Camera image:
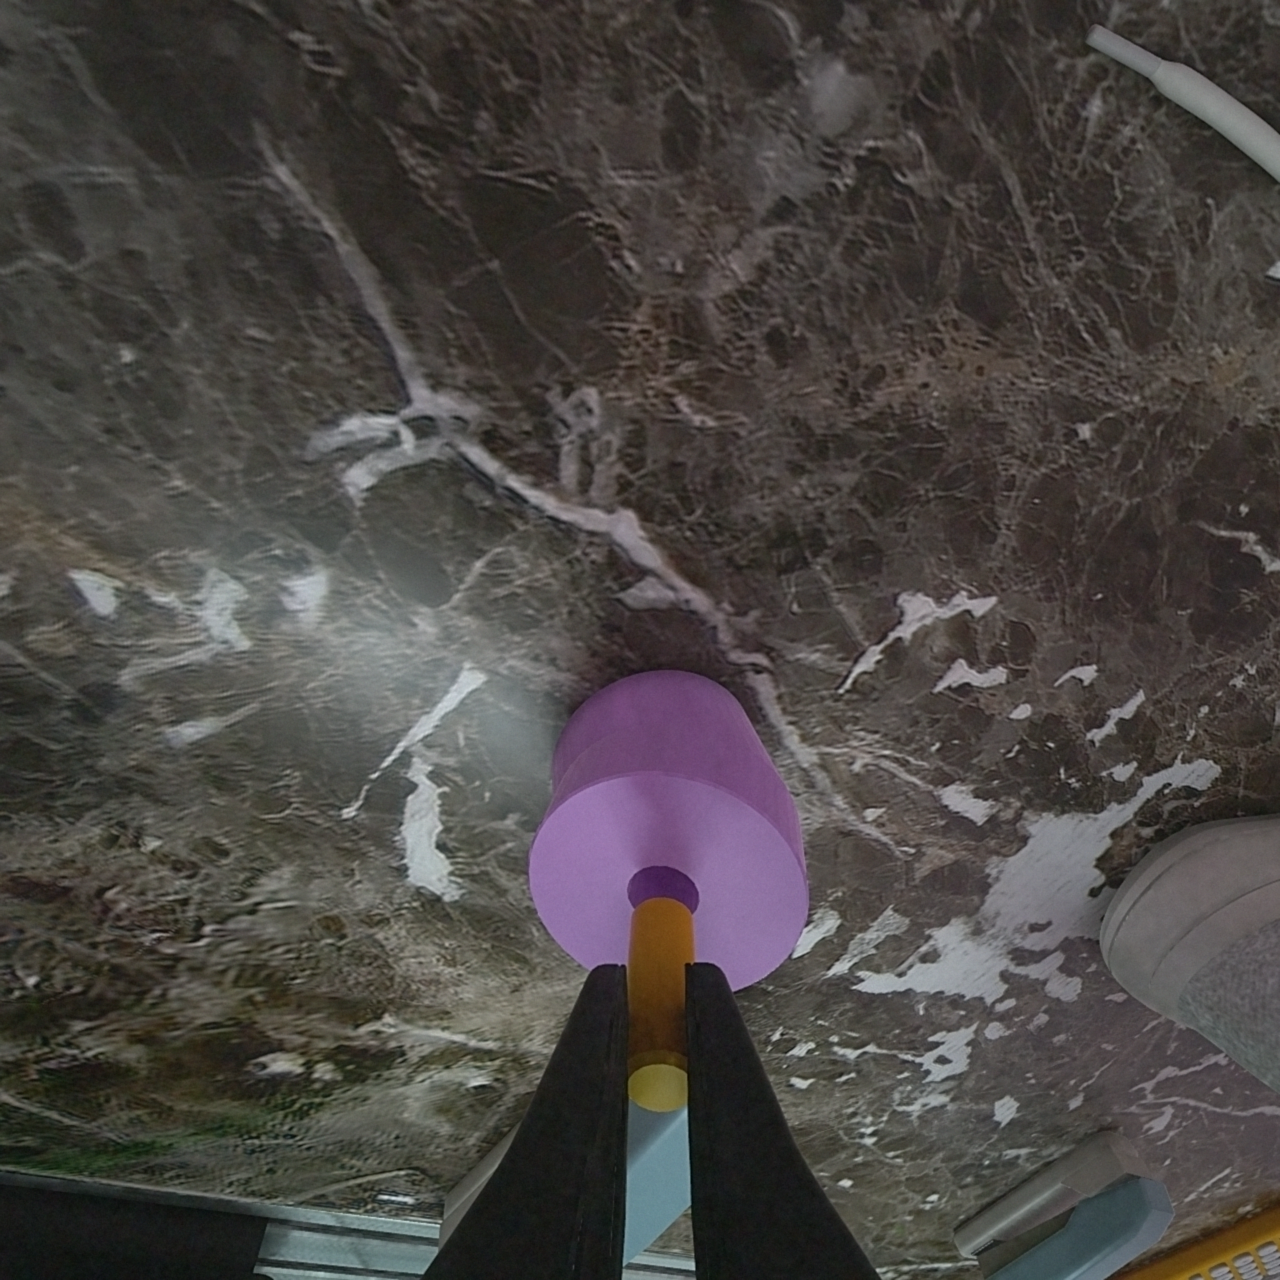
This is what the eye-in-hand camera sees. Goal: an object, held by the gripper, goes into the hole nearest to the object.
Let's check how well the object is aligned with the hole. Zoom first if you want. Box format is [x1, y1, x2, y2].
[460, 760, 870, 1170]
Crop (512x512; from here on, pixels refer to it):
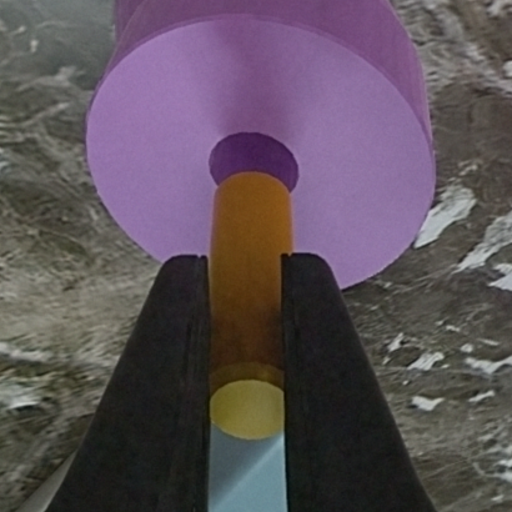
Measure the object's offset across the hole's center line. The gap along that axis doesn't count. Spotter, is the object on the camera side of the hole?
Yes
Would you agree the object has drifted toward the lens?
Yes
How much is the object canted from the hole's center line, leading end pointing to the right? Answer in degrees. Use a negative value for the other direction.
-7
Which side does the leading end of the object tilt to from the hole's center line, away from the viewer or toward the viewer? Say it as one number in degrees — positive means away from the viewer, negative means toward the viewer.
2
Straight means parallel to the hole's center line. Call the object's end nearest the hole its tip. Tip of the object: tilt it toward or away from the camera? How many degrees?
Toward, 2°
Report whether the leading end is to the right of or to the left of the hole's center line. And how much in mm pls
right, 0.6 mm
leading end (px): (252, 197)
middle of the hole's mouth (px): (253, 168)
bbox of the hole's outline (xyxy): [208, 131, 298, 204]
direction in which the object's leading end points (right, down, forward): [0.04, -0.33, 0.94]
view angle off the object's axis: 44°
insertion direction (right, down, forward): [0.16, -0.35, 0.92]
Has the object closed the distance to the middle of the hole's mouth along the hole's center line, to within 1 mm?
no
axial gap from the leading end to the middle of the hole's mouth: 7.9 mm
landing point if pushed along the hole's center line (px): (258, 160)
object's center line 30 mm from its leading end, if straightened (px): (219, 393)
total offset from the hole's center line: 2.0 mm
